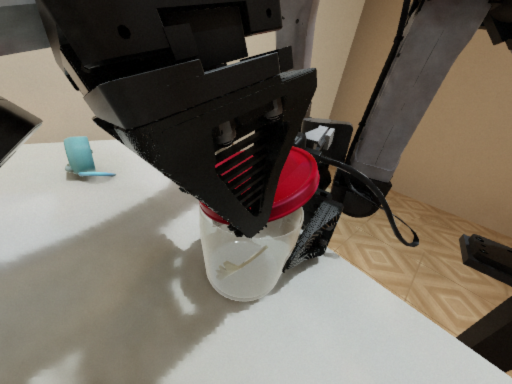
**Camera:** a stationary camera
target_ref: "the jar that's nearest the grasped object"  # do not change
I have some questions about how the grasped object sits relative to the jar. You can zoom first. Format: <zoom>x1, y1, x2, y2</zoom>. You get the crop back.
<zoom>170, 70, 370, 270</zoom>
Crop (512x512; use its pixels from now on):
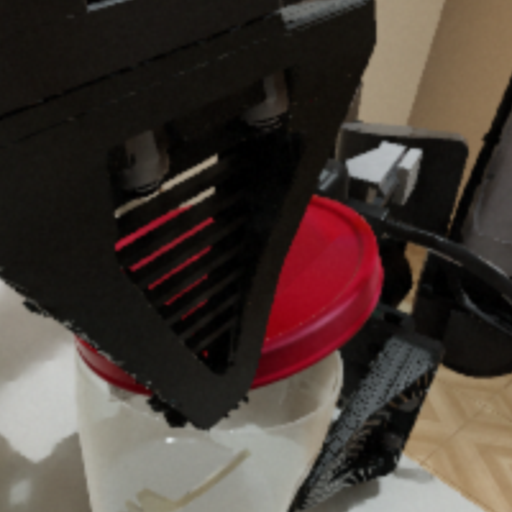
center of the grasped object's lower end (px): [222, 285]
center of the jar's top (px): [212, 339]
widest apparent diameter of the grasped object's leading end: 315 px
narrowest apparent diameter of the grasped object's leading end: 175 px
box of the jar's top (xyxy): [76, 280, 343, 433]
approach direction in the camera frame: [-0.14, 0.86, 0.49]
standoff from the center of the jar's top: 21.0 mm
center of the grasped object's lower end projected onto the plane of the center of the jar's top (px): [213, 339]
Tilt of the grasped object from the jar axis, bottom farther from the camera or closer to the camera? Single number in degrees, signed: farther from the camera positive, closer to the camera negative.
9
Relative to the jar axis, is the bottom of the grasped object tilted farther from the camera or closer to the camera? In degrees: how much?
9° farther
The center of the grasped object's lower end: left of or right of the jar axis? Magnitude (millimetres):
0.4 mm right
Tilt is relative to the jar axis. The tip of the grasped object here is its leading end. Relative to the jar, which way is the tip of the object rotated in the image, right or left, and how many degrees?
Right, 20 degrees
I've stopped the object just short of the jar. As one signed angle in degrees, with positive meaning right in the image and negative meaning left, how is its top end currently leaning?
-20°
